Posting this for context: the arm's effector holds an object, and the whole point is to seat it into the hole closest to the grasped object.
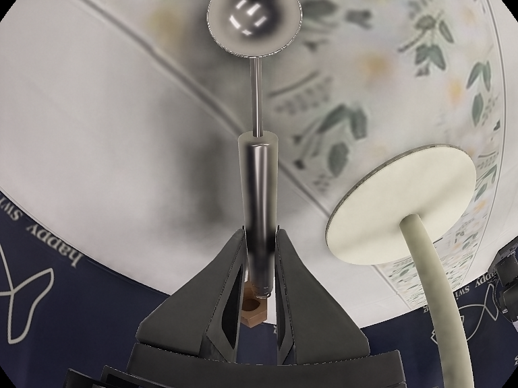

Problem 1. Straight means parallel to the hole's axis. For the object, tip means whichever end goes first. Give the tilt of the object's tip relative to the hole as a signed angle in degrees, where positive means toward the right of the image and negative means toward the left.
-1.7°

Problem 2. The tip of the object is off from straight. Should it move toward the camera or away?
away

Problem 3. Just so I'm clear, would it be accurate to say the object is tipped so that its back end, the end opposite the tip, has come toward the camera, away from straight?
No

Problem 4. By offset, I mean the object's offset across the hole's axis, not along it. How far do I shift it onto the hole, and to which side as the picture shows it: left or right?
10.8 mm to the left

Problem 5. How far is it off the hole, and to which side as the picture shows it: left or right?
10.8 mm to the right
